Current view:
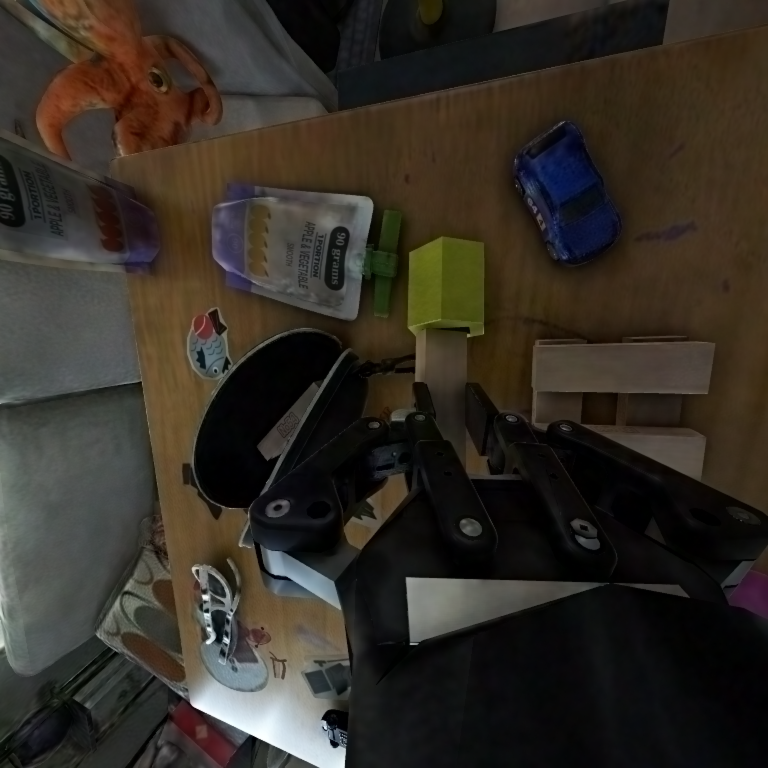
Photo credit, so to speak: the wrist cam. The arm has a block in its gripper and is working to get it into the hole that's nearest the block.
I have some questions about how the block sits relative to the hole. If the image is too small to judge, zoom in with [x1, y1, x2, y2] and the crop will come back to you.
[390, 270, 560, 440]
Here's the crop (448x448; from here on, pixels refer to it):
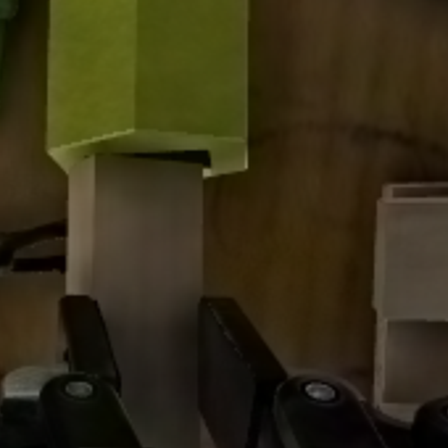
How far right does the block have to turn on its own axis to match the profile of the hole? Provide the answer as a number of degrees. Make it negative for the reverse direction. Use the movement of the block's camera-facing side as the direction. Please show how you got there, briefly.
Across its leading end, its midline runs from (81, 160) to (186, 170)
Matched to the hole, that would run from (77, 168) to (193, 162)
So it's rolled about 34° right
So: -34
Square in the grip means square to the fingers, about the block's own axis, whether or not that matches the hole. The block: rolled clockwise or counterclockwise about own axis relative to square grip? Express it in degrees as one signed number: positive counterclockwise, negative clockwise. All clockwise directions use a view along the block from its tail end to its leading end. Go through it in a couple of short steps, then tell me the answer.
Across its leading end, its midline runs from (81, 160) to (186, 170)
Square in the fingers, that would run from (77, 164) to (192, 166)
So it's rolled about 16° clockwise
So: -16
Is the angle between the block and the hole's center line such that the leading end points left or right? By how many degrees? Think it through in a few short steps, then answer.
Leading end at (134, 165)
50 mm back along its center line: (131, 405)
If it were straight, that would be at (130, 405)
The difference has a component of 0.4 px right
At about 4.95 px/mm, that's 0.4 / 4.95 = 0.1 mm
Its tail end leans asin(0.1 / 50) = 0° that way
So: 0 deg
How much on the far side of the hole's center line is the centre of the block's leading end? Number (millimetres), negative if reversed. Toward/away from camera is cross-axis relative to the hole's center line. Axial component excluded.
-2.4
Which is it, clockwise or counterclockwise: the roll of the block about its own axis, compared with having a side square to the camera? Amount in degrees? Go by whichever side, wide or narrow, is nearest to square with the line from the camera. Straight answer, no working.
26 deg clockwise
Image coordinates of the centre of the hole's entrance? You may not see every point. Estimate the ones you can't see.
(149, 161)
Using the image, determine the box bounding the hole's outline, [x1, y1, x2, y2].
[84, 149, 212, 172]
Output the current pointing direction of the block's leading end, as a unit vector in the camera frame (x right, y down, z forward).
[0.02, -1.00, 0.06]
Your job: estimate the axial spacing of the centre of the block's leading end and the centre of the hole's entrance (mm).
1.4
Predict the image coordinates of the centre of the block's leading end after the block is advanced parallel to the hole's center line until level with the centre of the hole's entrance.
(134, 159)
